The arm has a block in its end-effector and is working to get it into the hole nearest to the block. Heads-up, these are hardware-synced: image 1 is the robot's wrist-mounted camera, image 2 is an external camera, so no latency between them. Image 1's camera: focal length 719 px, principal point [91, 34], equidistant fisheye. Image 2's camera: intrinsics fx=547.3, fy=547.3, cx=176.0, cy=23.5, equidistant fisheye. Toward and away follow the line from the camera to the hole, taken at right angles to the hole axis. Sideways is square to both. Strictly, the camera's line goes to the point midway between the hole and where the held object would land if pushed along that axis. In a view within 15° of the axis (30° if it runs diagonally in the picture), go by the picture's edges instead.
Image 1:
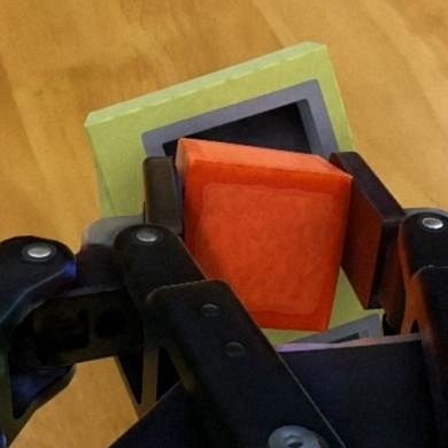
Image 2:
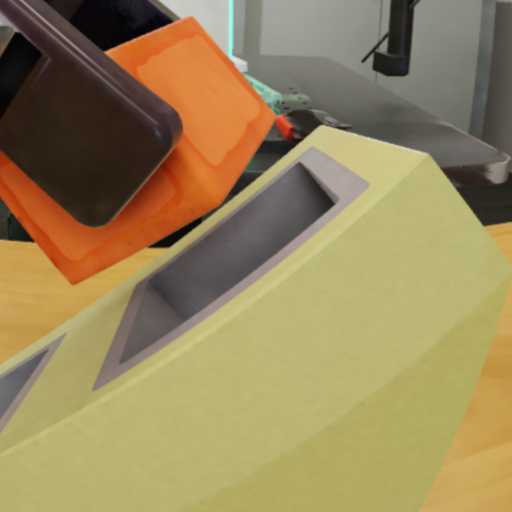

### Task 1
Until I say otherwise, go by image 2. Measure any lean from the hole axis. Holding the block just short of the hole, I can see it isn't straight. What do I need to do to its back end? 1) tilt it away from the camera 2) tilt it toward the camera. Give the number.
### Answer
1
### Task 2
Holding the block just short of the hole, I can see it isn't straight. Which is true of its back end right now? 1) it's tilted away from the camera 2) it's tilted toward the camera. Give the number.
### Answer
2
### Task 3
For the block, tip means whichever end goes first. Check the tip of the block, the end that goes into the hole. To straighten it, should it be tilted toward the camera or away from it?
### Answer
Toward the camera
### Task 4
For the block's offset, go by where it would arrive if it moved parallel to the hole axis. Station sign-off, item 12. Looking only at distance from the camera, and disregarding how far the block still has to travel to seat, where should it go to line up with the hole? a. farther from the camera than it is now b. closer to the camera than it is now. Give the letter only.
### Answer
b
